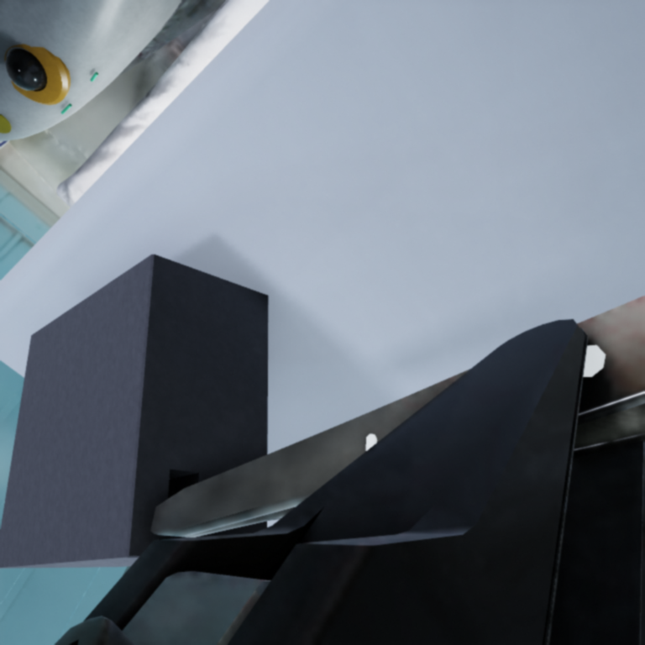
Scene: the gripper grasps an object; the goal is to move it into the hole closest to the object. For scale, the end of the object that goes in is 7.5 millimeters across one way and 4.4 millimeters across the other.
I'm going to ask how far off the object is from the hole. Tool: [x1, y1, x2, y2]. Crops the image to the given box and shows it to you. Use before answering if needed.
[50, 365, 330, 645]
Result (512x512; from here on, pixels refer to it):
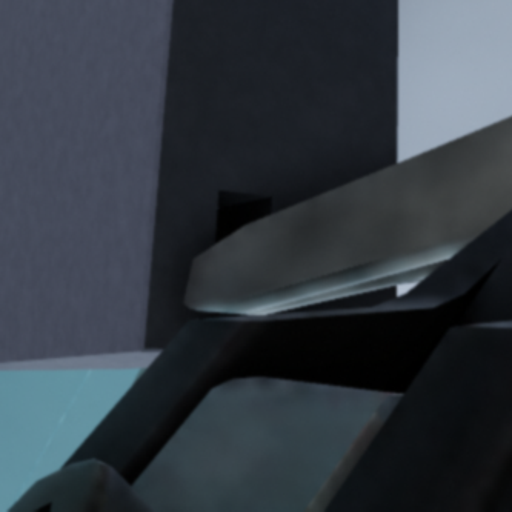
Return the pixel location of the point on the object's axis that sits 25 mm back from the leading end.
[423, 218]
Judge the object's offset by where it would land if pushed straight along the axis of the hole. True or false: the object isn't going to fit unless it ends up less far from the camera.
False
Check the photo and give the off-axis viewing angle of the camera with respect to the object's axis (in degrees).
36 degrees
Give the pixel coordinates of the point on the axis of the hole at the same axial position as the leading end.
[254, 241]
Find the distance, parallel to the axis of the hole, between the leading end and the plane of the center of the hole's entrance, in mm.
2 mm
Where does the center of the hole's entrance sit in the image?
[243, 244]
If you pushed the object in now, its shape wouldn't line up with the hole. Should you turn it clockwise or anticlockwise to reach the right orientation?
Turn it anticlockwise.
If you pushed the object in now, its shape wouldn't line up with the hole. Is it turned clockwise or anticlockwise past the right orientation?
It's turned clockwise past it.
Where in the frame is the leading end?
[200, 287]
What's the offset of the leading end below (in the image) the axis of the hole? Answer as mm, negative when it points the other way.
+3
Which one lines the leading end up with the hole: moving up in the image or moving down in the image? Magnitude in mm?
up, 3 mm
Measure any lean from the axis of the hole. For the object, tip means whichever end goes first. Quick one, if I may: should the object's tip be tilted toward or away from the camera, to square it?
Away
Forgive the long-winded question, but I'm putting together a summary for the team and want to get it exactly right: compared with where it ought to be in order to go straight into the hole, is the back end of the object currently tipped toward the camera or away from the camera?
Away
